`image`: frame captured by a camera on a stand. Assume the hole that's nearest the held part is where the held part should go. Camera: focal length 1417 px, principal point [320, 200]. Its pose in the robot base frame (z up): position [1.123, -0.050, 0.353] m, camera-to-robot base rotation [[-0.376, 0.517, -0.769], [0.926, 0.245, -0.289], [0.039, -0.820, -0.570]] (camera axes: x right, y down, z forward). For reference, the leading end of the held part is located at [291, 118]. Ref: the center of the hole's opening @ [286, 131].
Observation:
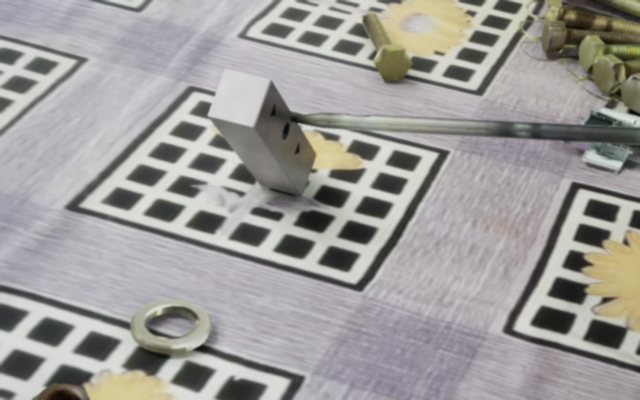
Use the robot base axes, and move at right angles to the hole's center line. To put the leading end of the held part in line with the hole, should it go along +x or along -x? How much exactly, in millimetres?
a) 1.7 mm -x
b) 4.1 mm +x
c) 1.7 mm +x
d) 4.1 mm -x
b
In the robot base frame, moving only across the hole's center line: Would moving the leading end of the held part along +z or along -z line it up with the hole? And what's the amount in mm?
-z, 3.8 mm
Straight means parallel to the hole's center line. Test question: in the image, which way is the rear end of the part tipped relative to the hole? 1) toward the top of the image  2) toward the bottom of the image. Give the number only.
1
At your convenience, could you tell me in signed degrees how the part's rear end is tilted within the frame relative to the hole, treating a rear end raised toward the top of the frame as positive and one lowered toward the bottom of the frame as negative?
+9°
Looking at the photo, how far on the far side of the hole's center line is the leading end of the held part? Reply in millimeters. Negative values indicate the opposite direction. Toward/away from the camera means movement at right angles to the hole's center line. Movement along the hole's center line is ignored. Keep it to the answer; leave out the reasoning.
1.2
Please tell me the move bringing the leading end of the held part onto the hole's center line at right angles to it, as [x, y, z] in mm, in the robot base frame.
[4.1, 0.0, -3.8]
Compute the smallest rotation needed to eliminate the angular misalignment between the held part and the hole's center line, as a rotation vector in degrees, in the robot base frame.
[-14, 0, 5]
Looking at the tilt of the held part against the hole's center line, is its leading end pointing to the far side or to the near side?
Far side
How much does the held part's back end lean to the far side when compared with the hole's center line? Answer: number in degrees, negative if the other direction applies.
-12
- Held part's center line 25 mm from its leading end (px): [346, 121]
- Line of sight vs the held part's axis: 59°
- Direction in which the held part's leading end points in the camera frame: [-0.87, -0.08, 0.49]
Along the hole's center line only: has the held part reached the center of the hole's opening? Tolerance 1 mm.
Yes
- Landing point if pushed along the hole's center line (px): [290, 118]
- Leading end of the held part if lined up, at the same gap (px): [287, 131]
